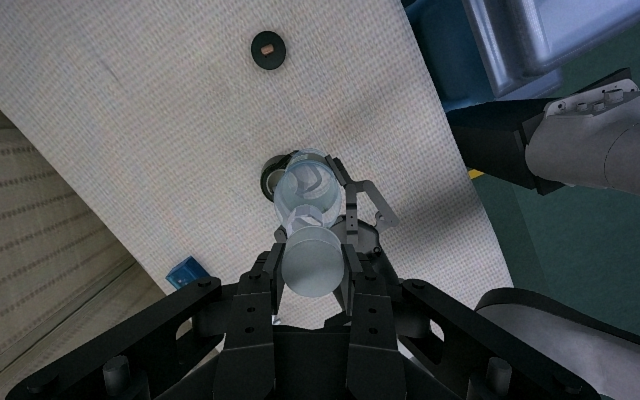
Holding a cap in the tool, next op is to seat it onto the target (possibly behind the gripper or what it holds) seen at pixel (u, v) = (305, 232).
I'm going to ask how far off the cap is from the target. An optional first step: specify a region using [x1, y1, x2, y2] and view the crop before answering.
[270, 170, 380, 280]
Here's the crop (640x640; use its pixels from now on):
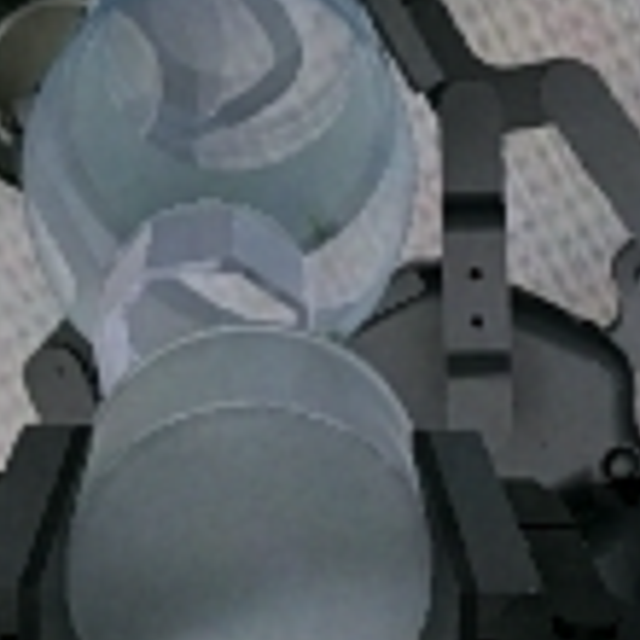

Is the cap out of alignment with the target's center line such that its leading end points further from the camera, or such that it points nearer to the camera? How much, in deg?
7° further

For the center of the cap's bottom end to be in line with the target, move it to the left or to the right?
Left

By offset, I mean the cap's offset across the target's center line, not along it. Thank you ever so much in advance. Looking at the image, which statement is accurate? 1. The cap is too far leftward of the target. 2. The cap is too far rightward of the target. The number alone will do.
2
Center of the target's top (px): (206, 363)
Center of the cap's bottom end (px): (251, 484)
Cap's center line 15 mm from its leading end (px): (250, 548)
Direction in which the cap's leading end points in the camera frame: [-0.02, -0.19, 0.98]
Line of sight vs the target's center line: 25°
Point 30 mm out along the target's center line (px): (196, 494)
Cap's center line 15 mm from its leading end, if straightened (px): (249, 567)
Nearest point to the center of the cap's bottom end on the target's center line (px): (196, 485)
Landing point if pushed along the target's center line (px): (252, 362)
